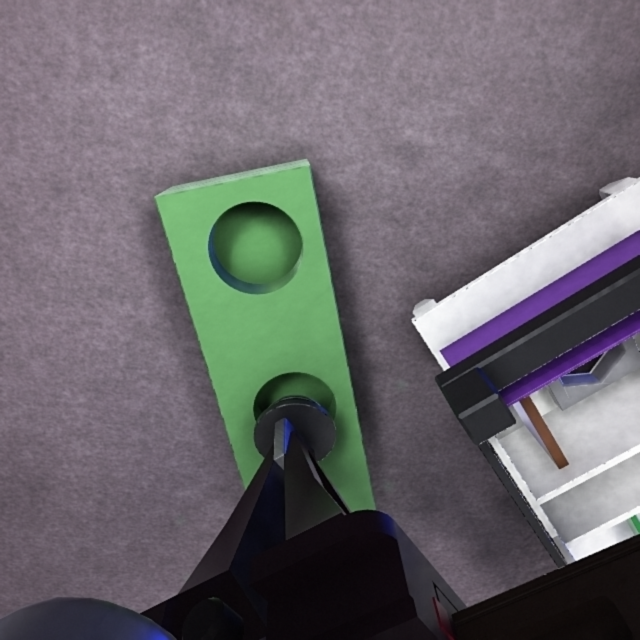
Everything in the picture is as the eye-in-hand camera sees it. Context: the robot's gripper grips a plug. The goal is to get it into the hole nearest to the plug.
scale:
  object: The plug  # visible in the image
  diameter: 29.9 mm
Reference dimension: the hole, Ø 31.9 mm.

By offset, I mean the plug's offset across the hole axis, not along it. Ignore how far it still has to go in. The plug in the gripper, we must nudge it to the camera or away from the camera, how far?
To the camera, 2.6 mm.
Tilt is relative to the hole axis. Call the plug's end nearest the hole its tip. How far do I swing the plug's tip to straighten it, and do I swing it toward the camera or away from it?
6°, away from the camera
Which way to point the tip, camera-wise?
Away from the camera.
